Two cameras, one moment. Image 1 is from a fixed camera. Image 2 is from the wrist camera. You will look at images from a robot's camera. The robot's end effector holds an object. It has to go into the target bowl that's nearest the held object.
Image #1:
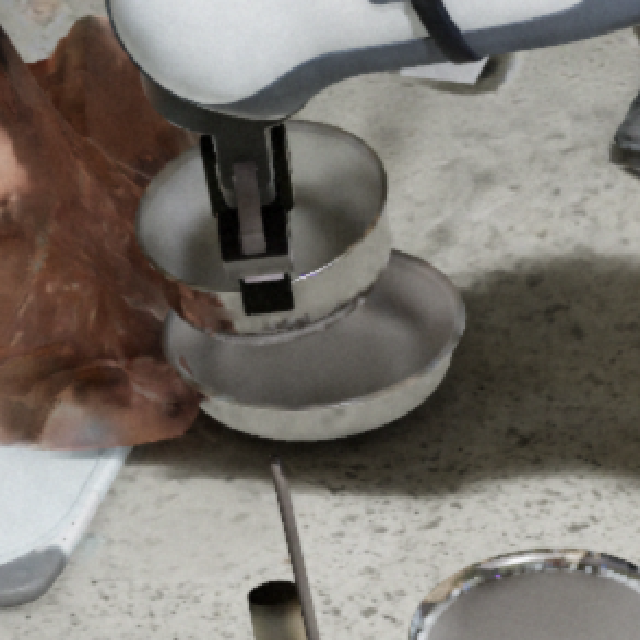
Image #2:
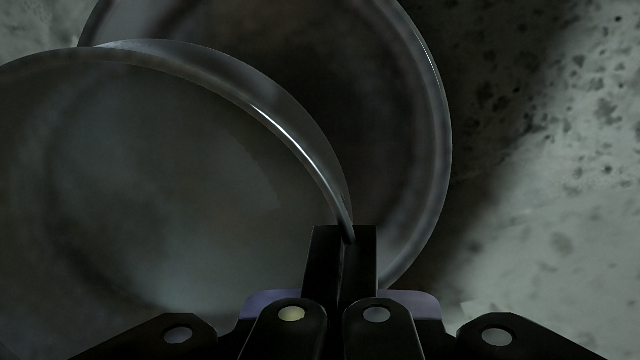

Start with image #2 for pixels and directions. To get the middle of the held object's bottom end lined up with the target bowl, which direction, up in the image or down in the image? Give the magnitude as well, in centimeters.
up, 1.2 cm
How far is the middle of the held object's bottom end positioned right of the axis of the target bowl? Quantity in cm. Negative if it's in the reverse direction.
-1.1
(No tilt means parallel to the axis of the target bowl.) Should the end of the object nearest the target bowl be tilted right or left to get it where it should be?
right
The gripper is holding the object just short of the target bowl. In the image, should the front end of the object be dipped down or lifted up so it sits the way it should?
down
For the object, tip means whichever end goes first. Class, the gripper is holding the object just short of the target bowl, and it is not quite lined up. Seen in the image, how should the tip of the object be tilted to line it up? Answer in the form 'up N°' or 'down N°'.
down 6.6°
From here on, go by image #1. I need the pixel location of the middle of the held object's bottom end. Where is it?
x=280, y=275
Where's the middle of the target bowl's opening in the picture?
x=312, y=322
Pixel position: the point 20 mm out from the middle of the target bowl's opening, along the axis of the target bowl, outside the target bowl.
x=308, y=283
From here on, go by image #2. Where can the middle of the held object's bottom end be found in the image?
x=188, y=198
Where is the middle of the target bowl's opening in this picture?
x=242, y=147
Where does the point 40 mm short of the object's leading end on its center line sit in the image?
x=136, y=272
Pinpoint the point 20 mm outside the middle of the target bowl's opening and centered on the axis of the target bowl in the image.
x=216, y=164
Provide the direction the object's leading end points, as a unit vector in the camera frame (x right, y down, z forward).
[0.12, -0.42, 0.90]
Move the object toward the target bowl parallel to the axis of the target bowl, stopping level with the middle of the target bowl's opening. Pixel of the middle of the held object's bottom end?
x=214, y=180
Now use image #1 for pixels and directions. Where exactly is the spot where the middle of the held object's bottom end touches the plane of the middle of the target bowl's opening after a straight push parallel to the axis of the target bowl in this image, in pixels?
x=284, y=310
